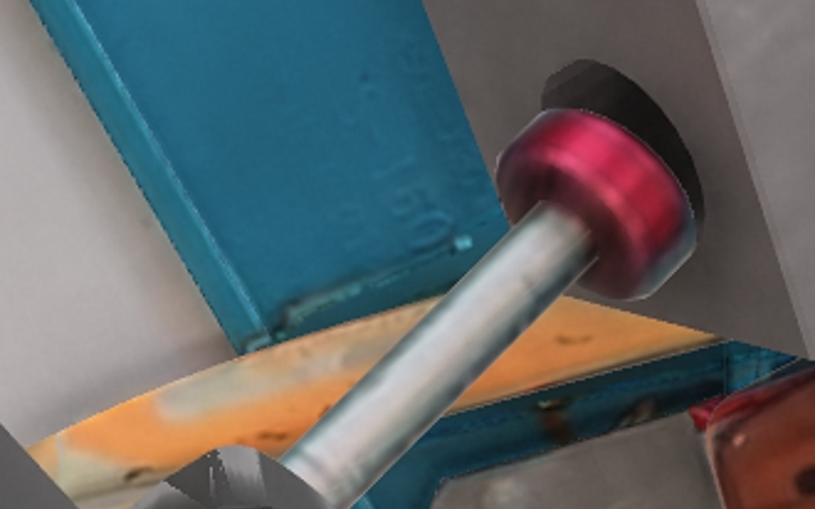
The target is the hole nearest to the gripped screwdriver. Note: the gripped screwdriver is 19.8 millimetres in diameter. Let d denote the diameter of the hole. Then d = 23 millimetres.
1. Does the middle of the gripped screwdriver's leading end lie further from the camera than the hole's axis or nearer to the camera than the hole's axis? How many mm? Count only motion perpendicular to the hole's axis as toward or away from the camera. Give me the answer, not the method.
3.8 mm nearer
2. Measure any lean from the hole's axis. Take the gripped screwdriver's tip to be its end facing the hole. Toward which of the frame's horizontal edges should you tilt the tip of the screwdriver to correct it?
Toward the bottom edge
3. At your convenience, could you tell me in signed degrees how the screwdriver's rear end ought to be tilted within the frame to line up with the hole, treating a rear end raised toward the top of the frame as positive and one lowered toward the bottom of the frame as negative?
+11.4°
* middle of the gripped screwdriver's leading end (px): (616, 181)
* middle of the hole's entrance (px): (619, 163)
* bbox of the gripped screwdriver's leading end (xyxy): [535, 100, 702, 259]
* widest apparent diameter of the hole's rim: 232 px
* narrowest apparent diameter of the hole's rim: 124 px
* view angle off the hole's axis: 59.4°
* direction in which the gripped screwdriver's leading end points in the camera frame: [0.71, -0.68, 0.19]
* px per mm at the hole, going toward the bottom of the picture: 10.0
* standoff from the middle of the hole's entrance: 3.6 mm
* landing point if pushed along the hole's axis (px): (644, 164)
